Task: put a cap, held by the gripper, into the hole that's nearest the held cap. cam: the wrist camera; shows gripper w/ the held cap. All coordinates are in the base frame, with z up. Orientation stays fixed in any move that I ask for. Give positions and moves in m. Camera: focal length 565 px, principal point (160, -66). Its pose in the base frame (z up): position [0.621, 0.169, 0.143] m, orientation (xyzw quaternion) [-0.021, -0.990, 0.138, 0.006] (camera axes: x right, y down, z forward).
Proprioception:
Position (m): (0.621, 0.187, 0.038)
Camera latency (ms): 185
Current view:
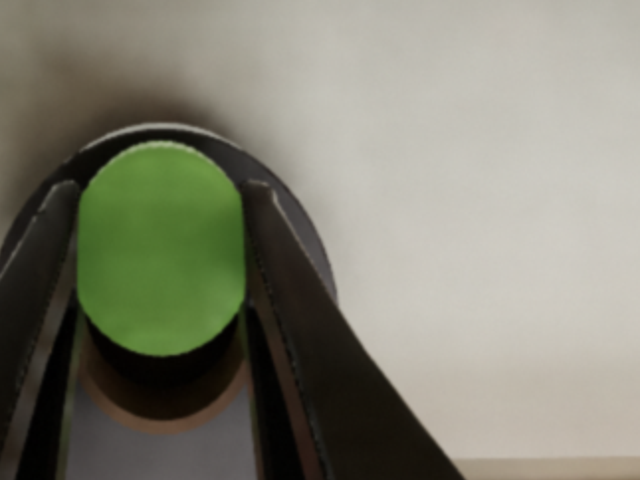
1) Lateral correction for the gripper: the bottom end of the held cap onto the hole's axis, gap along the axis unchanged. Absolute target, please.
(0.621, 0.203, 0.038)
